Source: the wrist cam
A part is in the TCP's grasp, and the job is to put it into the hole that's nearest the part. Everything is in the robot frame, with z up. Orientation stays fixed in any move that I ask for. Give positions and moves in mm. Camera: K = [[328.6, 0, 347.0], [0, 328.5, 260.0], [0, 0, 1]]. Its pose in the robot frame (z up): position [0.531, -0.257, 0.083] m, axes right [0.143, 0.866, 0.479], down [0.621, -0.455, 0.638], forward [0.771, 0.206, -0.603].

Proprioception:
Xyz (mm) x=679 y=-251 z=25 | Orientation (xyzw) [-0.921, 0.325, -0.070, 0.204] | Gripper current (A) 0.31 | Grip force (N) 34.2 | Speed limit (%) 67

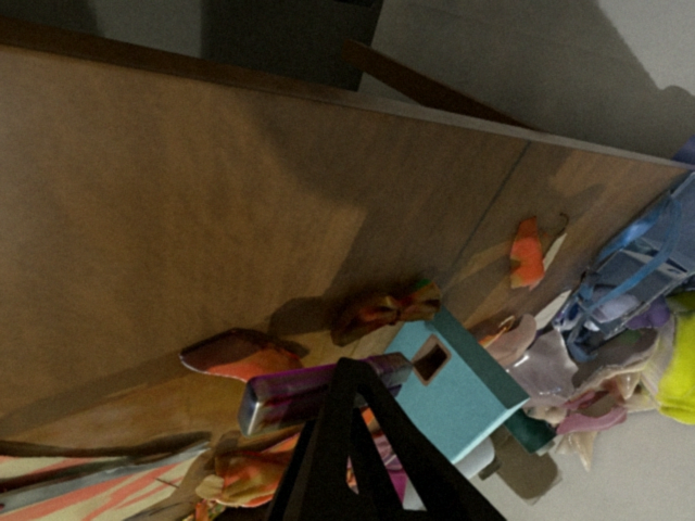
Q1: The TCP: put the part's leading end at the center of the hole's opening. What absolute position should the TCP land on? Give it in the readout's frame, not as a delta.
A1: x=699 y=-229 z=21
